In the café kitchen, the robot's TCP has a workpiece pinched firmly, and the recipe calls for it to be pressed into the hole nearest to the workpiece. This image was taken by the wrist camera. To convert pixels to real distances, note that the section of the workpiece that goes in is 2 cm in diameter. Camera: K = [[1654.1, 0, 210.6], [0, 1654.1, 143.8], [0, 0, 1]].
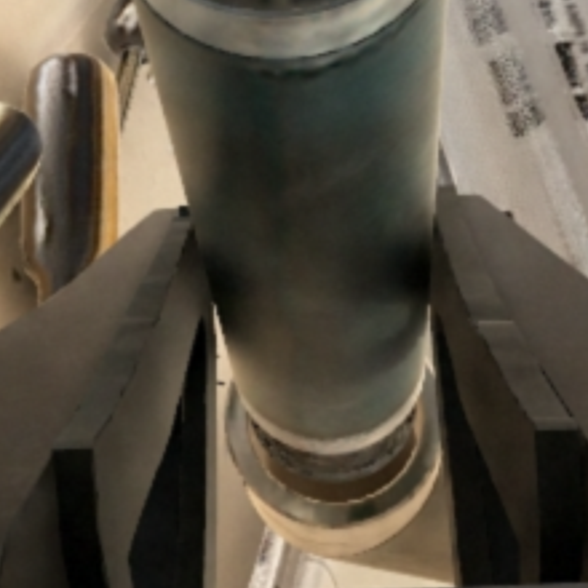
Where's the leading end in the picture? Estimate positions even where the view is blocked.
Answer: [332, 400]
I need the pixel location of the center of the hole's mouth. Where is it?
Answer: [334, 415]
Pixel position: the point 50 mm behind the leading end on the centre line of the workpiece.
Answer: [315, 235]
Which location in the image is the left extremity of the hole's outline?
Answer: [248, 416]
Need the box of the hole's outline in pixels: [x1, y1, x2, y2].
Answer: [250, 332, 420, 501]
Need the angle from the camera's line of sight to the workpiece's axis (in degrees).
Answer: 17 deg
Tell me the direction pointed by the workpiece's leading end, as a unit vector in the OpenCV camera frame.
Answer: [0.10, 0.44, 0.89]
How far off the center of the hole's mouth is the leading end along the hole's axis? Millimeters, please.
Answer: Unclear when looking along the axis: probably 2 to 24 mm. A look from the side would help.
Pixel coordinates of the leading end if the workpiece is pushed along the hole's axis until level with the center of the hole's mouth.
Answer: [334, 414]
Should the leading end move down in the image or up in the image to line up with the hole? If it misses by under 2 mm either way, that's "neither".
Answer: neither
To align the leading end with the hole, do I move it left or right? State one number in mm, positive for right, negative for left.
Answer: 0.0
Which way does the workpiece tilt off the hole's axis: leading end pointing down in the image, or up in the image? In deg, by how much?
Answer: down, 5 deg
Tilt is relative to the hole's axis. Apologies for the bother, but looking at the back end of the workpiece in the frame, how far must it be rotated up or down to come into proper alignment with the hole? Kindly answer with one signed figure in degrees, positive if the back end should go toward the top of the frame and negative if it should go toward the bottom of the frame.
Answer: -5°
